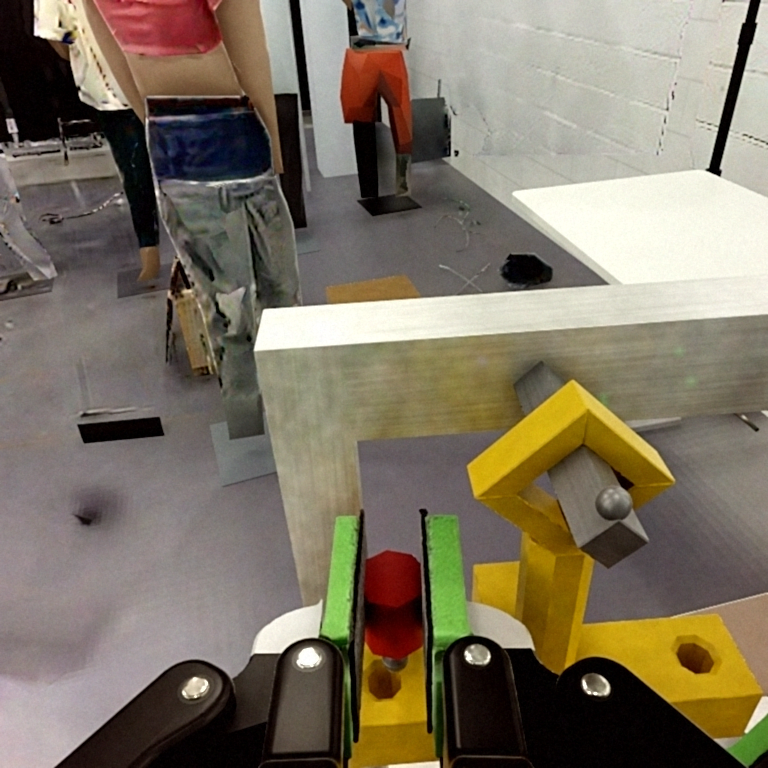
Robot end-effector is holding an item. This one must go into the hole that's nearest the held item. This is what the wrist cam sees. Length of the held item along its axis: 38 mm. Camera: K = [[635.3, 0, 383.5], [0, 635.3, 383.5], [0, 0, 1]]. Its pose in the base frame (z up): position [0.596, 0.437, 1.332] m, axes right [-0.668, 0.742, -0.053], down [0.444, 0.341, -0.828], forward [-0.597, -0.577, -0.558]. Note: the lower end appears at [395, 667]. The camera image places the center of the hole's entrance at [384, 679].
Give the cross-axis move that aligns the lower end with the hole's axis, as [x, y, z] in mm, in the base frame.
[3.8, -0.8, 0.0]
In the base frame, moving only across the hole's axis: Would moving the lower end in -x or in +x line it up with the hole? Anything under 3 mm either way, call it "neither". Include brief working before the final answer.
Move right ≈ -3.3 mm, along [-0.72, 0.70, 0.00]
Move away from the camera ≈ -2.0 mm, along [-0.70, -0.72, 0.00]
x: -3.3 × -0.72 + -2.0 × -0.7 = 3.8 mm
Answer: +x
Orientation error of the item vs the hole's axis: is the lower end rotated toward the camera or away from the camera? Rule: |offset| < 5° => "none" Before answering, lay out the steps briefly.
Lower end at [395, 667]
30 mm back along its center line: [392, 598]
If it were straight, that would be at [390, 595]
The difference has a component of 2.3 px toward the camera
At about 3.46 px/mm, that's 2.3 / 3.46 = 0.7 mm
Its upper end leans asin(0.7 / 30) = 1° that way, so its lower end points away from the camera
Answer: none
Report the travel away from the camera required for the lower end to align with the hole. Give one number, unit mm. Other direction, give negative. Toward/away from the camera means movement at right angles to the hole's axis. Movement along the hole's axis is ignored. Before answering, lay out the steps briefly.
Lower end at [395, 667], hole at [384, 679]
Gap along the axis ≈ 1.7 mm
Pushed straight in, it lands at [395, 671]
Its miss has a component of 7.1 px away from the camera
Scale that way ≈ 3.5 px/mm
Offset = 7.1 / 3.5 = 2.0 mm
Answer: -2.0
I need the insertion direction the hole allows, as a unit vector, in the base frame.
[0.00, 0.00, -1.00]
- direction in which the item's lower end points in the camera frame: [0.04, 0.82, 0.58]
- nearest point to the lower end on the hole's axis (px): [383, 676]
